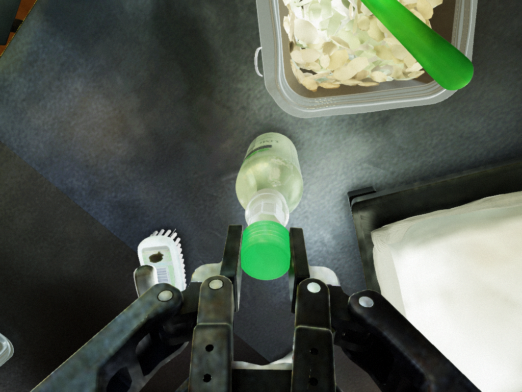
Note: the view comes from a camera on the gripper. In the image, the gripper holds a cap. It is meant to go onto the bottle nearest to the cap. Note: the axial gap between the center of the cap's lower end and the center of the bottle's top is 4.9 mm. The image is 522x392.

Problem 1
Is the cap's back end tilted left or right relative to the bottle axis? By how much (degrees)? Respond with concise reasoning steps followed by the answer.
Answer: Leading end at (266,238)
10 mm back along its center line: (265,251)
If it were straight, that would be at (265,248)
The difference has a component of 0.3 px right
At about 2.05 px/mm, that's 0.3 / 2.05 = 0.1 mm
Its back end leans asin(0.1 / 10) = 1° that way, so its leading end points left
=> right, 1 deg

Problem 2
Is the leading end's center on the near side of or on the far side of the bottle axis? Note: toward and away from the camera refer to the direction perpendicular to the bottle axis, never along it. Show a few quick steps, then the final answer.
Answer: Leading end at (266,238), bottle at (265,228)
Gap along the axis ≈ 4.9 mm
Pushed straight on, it lands at (266,234)
Its miss has a component of 6.0 px to the far side
Scale that way ≈ 1.72 px/mm
Offset = 6.0 / 1.72 = 3.5 mm
=> far side

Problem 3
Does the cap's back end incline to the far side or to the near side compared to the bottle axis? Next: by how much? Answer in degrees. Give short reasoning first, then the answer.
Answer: If it were straight, the cap would be seen about 27° from end-on
It's seen about 37° from end-on
Its back end leans 37 - 27 = 10° to the far side, so its leading end points to the near side
=> far side, 10 deg

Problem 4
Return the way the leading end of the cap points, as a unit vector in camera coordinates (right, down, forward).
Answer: [0.05, -0.50, 0.86]
